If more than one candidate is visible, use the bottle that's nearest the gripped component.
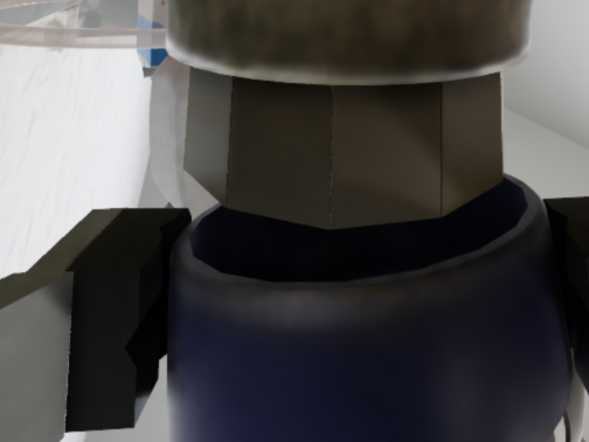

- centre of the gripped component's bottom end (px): [361, 203]
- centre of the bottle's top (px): [348, 138]
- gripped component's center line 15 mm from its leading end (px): [369, 318]
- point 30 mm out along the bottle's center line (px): [344, 343]
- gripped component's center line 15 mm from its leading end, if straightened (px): [359, 306]
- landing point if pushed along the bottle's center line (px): [362, 138]
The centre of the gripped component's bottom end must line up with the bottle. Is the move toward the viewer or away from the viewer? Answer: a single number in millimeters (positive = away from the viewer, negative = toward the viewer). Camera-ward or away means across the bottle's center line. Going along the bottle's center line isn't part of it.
-0.1
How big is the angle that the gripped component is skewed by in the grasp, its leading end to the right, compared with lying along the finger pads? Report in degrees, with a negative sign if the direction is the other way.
-4
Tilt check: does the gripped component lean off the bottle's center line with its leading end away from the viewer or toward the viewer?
away
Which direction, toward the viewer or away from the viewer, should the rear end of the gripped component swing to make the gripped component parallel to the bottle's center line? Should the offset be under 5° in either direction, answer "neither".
away
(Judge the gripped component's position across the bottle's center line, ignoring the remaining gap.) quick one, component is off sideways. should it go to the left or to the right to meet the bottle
to the left
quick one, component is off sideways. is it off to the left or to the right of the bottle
to the right
